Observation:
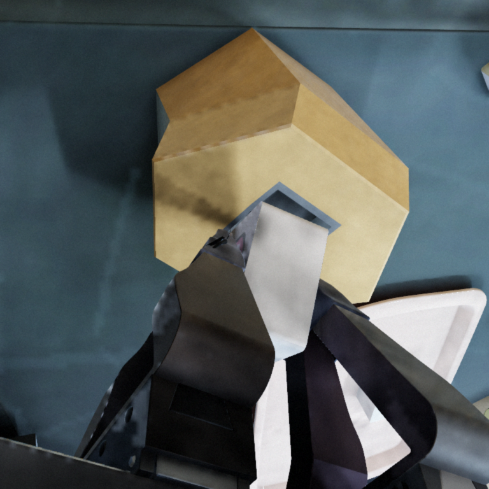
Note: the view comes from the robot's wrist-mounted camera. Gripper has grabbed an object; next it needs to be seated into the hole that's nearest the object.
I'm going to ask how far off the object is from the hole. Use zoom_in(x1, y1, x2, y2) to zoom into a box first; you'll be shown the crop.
zoom_in(120, 10, 400, 290)
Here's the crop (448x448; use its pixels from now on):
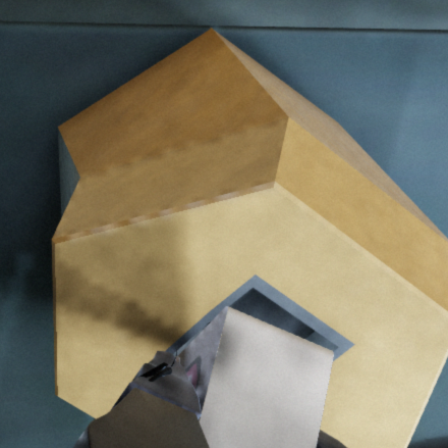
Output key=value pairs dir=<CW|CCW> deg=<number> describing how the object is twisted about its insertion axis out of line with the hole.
dir=CCW deg=10.3
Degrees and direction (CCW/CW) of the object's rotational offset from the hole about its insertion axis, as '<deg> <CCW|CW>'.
10.3 CCW
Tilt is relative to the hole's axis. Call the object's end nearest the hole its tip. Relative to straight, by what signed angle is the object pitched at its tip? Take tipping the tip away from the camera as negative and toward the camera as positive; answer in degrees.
+15.9°
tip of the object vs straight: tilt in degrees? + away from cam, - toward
-15.9°
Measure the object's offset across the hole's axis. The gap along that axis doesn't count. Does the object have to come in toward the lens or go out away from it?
out
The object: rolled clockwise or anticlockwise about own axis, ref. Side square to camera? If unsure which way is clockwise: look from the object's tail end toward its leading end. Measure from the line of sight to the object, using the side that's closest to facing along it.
Clockwise
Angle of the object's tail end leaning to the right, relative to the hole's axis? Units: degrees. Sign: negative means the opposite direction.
-1.5
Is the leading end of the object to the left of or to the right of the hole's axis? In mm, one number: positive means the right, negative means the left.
0
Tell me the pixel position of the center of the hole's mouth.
[238, 364]
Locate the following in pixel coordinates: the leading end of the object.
[240, 362]
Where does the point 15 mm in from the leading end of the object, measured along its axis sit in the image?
[223, 433]
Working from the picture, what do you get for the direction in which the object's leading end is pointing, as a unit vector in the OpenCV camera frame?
[0.23, -0.87, 0.44]
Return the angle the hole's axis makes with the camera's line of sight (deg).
46.7°
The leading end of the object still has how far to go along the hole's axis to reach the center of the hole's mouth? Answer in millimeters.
13 mm
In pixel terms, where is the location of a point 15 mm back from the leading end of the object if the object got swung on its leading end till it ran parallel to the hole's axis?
[227, 421]
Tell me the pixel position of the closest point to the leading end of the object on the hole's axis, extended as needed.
[228, 411]
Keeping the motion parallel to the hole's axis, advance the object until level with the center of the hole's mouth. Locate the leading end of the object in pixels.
[250, 315]
